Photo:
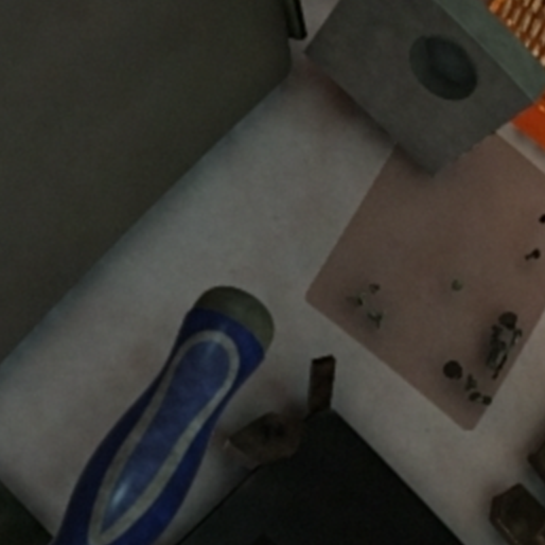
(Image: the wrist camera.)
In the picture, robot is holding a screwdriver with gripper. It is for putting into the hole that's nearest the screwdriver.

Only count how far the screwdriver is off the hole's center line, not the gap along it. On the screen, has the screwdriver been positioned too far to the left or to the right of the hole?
It has been positioned too far to the right.
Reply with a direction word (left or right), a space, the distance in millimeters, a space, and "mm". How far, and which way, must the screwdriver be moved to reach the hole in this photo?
left 5.6 mm
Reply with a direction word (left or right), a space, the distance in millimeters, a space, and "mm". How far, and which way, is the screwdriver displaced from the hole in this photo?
right 5.6 mm
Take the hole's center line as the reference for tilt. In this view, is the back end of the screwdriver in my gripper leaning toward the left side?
No
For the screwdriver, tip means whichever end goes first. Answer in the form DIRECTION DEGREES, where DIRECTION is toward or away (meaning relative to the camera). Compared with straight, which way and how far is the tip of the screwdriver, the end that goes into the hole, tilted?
away 7
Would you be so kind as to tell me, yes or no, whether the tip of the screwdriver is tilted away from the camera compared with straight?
Yes
